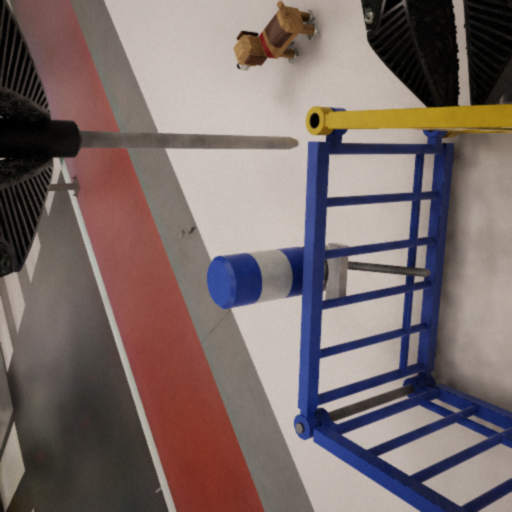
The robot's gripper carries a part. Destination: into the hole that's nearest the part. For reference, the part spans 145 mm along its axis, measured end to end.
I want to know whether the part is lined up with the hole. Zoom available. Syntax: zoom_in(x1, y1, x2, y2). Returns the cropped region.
zoom_in(250, 90, 370, 210)
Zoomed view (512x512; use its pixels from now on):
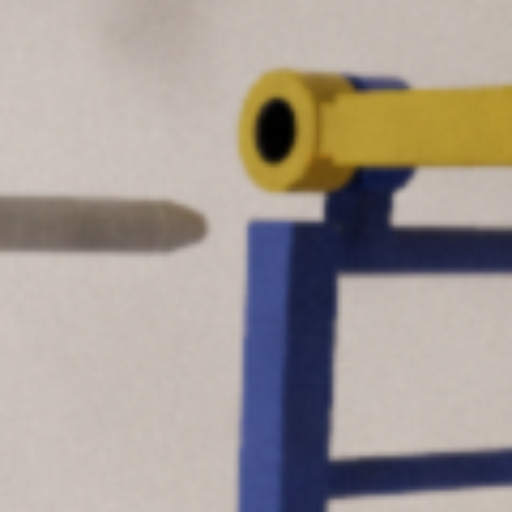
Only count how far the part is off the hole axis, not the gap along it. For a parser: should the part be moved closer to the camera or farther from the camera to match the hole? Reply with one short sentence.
It should be moved farther from the camera.
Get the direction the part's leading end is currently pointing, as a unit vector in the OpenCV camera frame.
[0.76, -0.11, 0.64]
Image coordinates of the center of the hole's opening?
(274, 131)
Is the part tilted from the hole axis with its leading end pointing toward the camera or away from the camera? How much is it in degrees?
Away, 6°
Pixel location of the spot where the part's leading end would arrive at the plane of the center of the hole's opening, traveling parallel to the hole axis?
(291, 228)
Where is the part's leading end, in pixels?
(197, 227)
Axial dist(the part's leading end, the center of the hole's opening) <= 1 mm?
No
